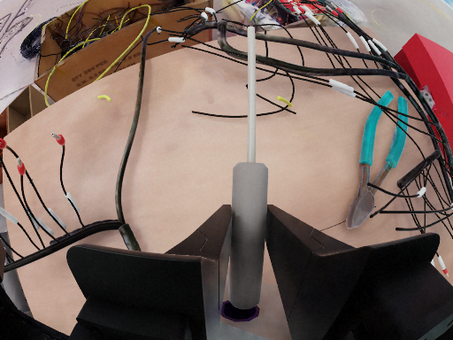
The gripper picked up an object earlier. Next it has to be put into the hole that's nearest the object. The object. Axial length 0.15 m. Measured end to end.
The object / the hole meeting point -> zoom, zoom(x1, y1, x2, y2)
zoom(160, 190, 310, 340)
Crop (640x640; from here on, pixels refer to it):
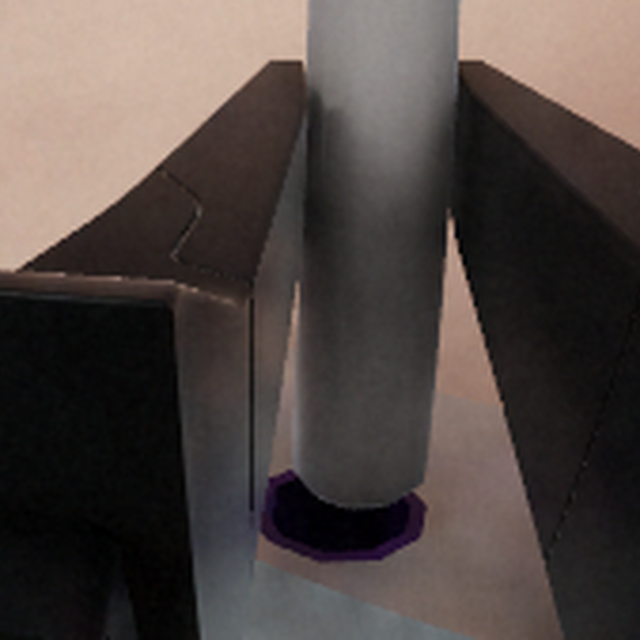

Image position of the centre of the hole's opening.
x=338, y=509

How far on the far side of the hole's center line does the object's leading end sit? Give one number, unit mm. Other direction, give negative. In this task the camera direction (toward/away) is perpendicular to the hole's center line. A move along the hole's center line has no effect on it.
+2.2

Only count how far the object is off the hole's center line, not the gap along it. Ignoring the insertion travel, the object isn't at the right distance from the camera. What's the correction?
Bring it closer to the camera.

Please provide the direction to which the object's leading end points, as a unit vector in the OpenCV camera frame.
[-0.03, 1.00, -0.02]

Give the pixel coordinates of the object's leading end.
x=359, y=481

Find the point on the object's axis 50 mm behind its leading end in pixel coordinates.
x=381, y=96

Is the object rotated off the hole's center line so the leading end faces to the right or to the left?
Right

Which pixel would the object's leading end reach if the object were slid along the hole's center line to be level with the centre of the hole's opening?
x=356, y=501

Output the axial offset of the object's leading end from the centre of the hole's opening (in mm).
3.2 mm
